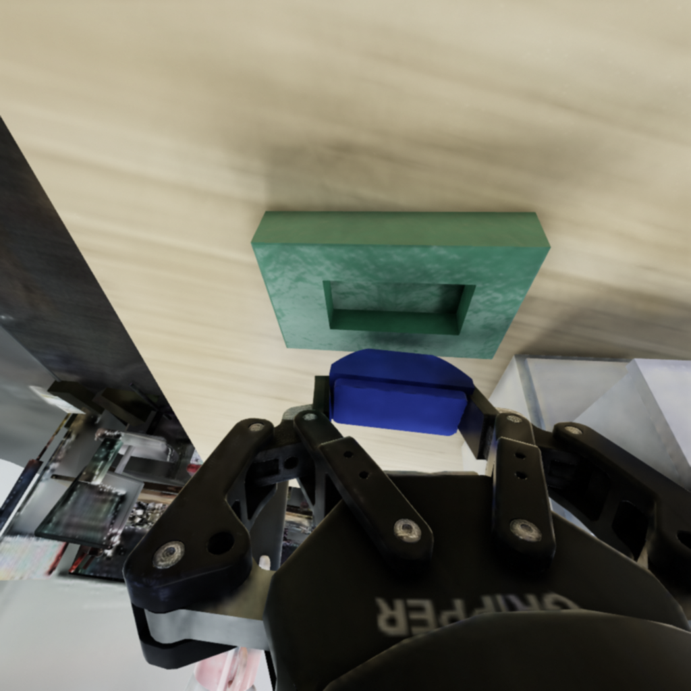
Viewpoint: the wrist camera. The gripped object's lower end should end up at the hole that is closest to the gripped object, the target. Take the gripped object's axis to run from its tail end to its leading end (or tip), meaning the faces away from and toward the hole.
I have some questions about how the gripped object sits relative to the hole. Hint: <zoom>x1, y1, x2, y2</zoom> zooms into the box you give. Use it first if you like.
<zoom>220, 180, 540, 500</zoom>
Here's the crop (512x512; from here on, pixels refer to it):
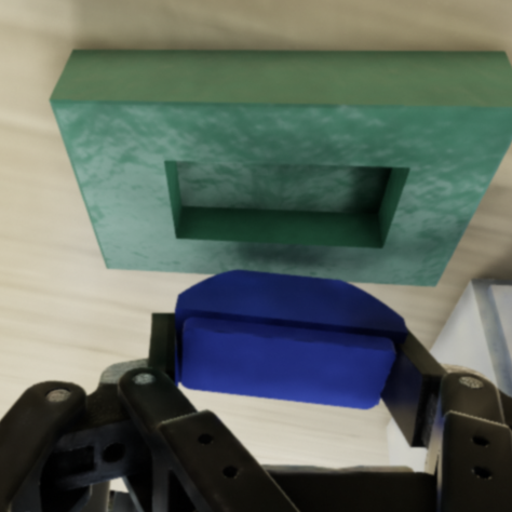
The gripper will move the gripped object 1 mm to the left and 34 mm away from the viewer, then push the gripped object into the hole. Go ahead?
Not yet. That move goes the wrong way. Tilt the gripped object's tail end 14 deg away from the viewer, pivoting on its leading end. Twist it 5 deg anticlockwise, as seen from its tail end. Move the gripped object 1 mm to the left and 34 mm toward the viewer. Then slide it straight in.
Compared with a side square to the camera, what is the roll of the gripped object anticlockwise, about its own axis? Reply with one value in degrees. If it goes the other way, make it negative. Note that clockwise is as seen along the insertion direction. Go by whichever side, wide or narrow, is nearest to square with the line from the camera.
-9
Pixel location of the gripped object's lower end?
(280, 313)
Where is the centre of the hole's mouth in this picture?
(280, 207)
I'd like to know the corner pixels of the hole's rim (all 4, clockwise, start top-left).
(163, 160), (410, 167), (382, 248), (175, 238)
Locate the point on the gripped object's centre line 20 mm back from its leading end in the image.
(282, 360)
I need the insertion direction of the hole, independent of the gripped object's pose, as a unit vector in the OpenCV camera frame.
[0.11, -0.79, 0.60]
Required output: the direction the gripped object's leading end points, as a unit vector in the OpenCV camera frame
[0.10, -0.62, 0.78]
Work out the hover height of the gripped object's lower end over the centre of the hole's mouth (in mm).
15 mm
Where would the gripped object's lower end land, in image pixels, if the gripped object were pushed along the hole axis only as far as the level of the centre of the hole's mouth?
(281, 275)
